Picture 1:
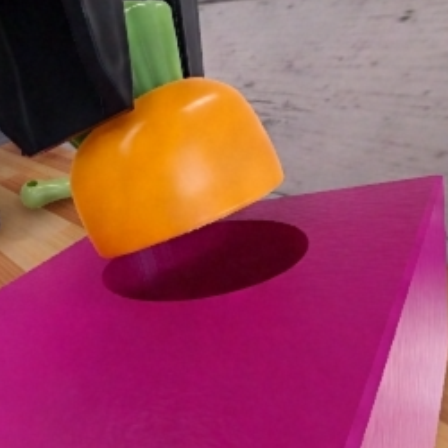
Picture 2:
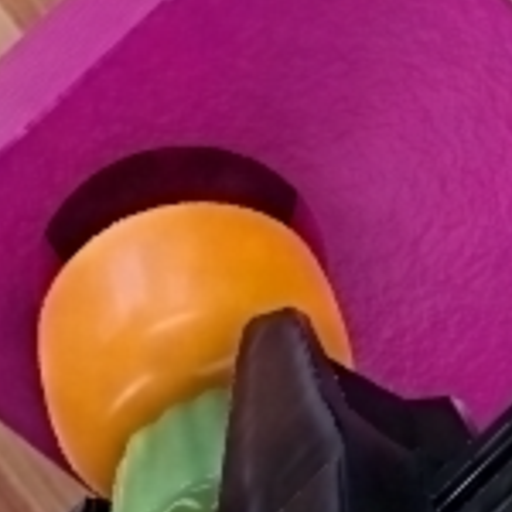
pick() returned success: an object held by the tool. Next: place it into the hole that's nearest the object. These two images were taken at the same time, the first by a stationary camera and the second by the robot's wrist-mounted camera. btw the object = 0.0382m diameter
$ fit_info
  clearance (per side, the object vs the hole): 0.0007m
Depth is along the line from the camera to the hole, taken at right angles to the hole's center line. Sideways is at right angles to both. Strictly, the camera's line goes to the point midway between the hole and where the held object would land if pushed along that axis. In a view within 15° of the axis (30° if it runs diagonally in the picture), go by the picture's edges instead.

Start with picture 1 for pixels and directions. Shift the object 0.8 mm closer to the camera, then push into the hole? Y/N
No. Tilt the object's tail end 9 degrees right and 11 degrees closer to the camera, pivoting on its leading end. Then make that move, and guide it straight in.
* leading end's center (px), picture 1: x=179, y=224
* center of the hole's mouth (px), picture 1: x=186, y=254
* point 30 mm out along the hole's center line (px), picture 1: x=149, y=122
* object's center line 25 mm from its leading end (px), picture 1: x=130, y=125
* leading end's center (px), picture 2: x=180, y=310
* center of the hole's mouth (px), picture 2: x=180, y=278
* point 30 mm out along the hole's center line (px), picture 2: x=199, y=402
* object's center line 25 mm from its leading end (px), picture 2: x=219, y=452
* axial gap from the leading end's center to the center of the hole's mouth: 7.3 mm
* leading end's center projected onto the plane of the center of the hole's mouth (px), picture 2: x=176, y=283
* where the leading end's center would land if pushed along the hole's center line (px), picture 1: x=187, y=253
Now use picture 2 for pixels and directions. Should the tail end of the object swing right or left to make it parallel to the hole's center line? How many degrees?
left, 5 degrees
